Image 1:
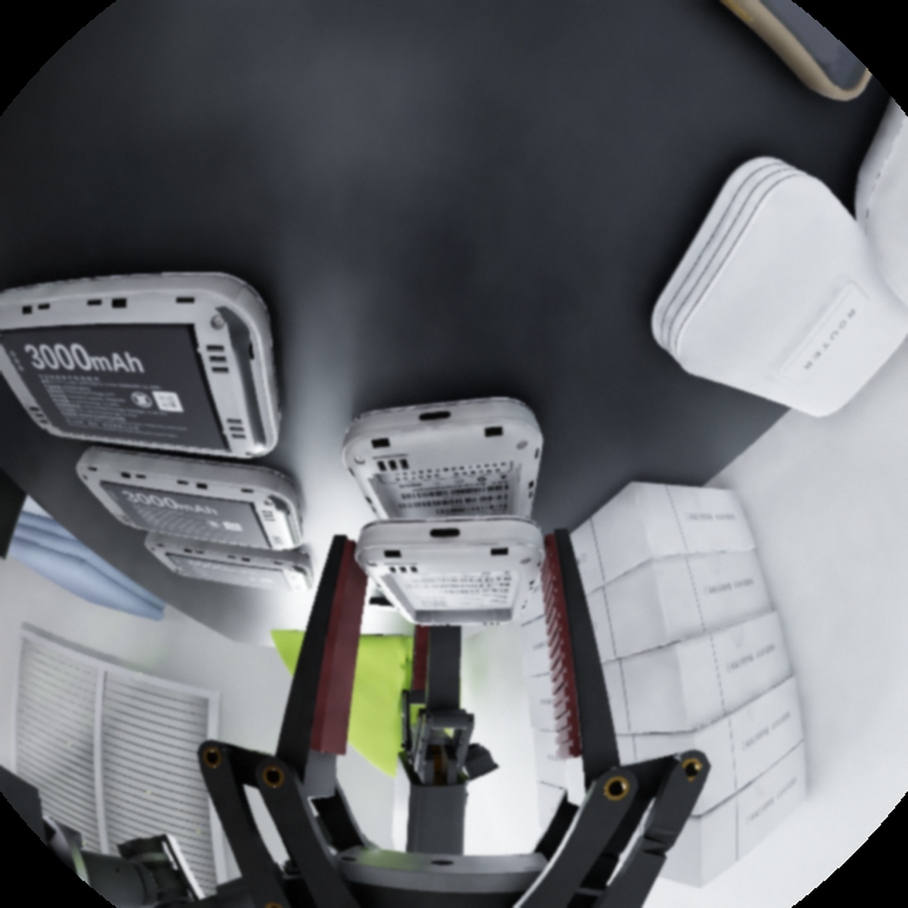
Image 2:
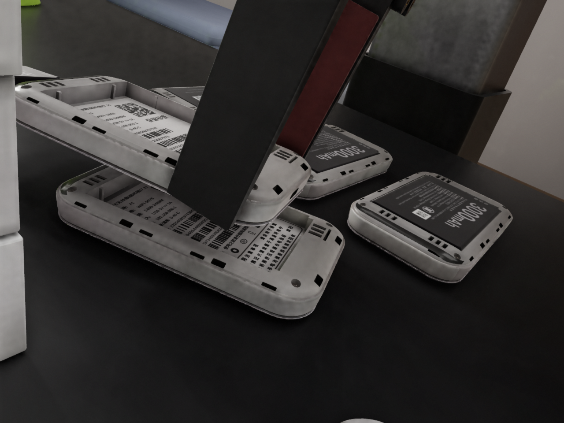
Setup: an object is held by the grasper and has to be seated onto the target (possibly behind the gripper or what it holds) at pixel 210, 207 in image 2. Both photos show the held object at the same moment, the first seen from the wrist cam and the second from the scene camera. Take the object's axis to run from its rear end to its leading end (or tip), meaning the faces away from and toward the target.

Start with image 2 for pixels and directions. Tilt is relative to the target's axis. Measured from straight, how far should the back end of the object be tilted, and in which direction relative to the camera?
2°, toward the camera
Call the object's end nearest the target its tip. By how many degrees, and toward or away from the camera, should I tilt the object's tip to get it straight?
2 degrees, away from the camera.
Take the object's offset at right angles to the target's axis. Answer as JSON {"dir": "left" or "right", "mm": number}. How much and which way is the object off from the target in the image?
{"dir": "left", "mm": 20.5}
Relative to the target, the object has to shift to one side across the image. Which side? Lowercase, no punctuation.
right
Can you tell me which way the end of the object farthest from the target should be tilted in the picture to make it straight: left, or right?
Left
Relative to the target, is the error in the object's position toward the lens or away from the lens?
Away from the lens
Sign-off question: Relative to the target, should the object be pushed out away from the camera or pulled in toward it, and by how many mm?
In toward the camera, 11.3 mm
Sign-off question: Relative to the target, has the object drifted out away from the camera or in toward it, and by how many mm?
Out away from the camera, 11.3 mm
